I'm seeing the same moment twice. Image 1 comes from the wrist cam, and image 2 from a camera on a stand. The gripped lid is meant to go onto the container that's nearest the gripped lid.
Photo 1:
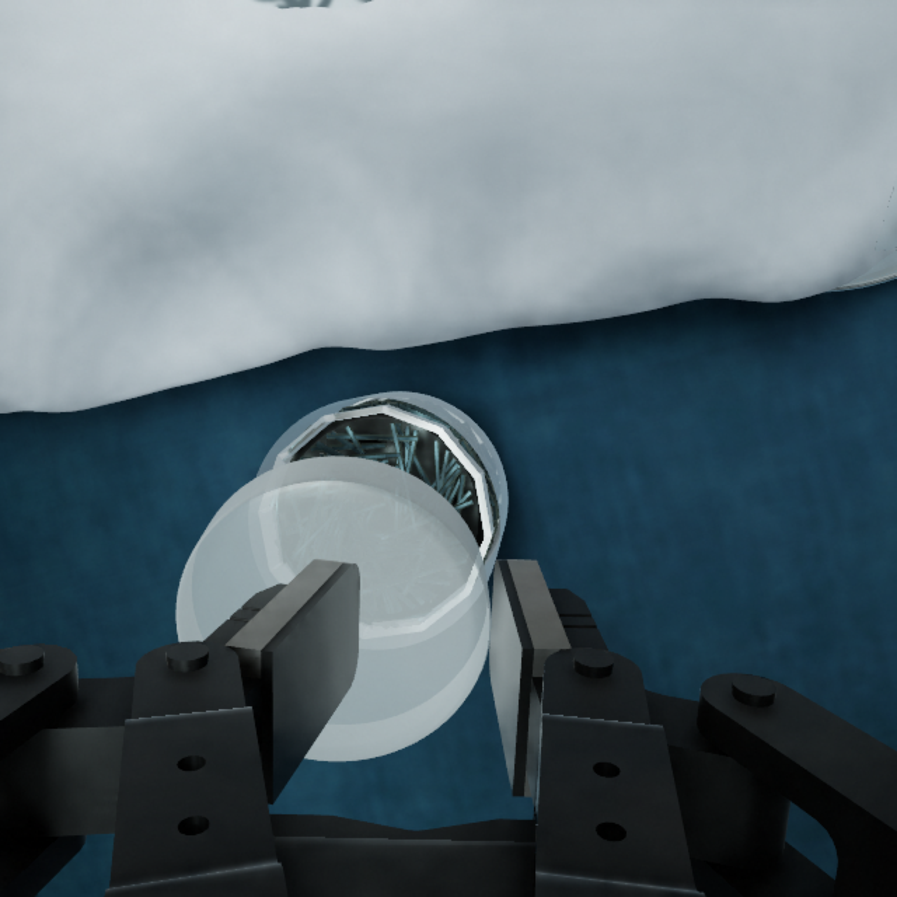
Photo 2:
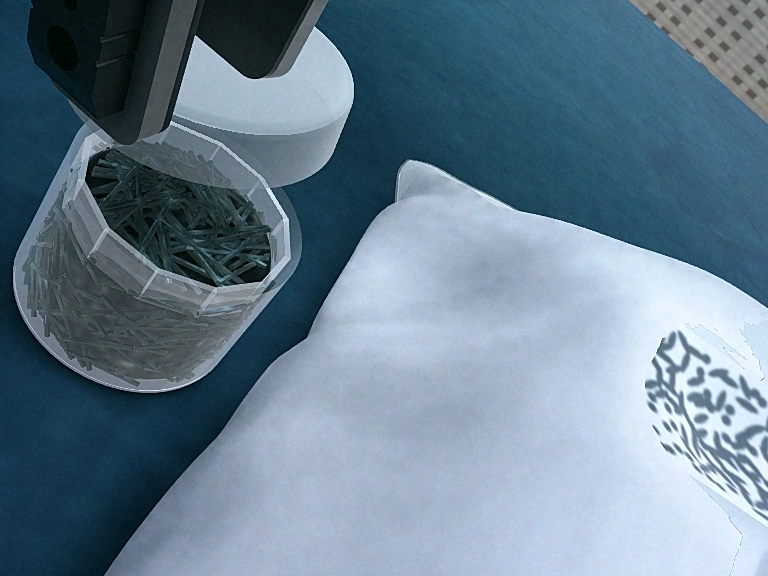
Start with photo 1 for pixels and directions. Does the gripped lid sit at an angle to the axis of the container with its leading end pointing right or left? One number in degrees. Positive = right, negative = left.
-7

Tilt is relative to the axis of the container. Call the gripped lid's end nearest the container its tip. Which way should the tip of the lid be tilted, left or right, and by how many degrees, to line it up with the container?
Right, 7 degrees

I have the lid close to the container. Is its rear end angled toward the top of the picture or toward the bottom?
Bottom

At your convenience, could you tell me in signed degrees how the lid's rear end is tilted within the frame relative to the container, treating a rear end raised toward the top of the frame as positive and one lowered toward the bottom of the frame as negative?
-12°

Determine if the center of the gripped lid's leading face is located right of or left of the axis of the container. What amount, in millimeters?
left, 2.6 mm

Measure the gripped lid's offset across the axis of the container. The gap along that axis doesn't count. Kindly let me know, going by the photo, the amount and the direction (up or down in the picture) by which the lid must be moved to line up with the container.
Up, 10.1 mm

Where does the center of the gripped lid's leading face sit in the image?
[340, 596]

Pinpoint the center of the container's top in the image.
[373, 524]

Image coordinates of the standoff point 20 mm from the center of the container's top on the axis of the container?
[352, 543]

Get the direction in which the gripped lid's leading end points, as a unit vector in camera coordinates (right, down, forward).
[-0.02, -0.30, 0.96]

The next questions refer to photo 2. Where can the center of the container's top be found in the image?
[192, 200]

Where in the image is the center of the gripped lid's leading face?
[206, 98]

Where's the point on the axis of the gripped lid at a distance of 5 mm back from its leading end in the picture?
[212, 76]

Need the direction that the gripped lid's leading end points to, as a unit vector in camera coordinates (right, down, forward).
[-0.35, 0.68, 0.65]

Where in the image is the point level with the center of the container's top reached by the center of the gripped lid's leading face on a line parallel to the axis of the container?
[166, 163]

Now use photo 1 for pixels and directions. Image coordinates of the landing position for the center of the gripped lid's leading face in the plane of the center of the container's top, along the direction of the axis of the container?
[361, 573]

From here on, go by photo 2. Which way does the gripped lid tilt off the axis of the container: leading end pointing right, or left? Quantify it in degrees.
right, 14°

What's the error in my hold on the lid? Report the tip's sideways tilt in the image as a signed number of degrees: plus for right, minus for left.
14°

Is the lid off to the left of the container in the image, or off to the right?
It's off to the left.
